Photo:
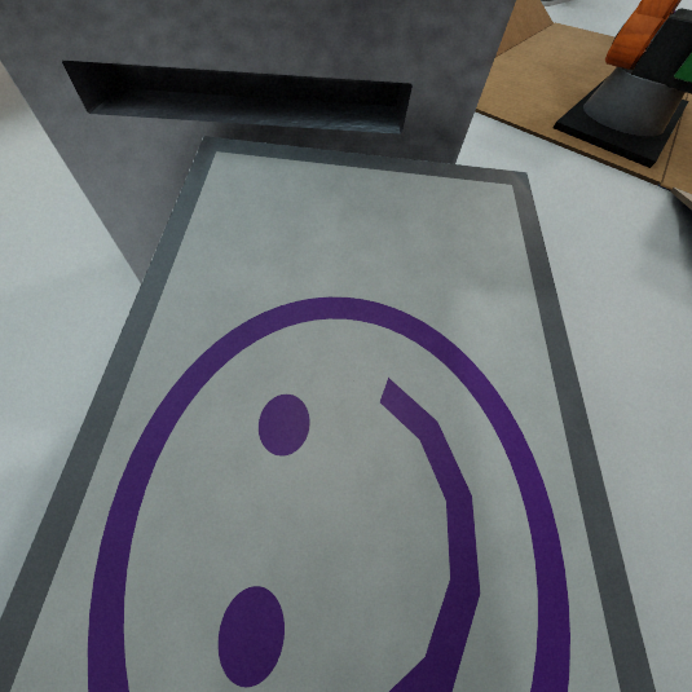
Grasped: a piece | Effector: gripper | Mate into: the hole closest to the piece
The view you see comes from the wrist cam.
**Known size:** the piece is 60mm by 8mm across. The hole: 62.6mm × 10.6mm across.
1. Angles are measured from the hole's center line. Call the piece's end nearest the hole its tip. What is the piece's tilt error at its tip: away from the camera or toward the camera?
The tip is off by 15° toward the camera.

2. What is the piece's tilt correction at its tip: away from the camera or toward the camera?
The tip needs 15° away from the camera.

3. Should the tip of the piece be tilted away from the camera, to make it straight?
Yes

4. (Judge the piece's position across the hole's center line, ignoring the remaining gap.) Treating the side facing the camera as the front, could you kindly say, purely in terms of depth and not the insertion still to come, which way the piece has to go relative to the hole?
Toward the front

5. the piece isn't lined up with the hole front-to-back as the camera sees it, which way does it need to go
forward, toward the camera

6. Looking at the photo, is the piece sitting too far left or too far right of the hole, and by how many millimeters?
Too far right, 24.7 mm
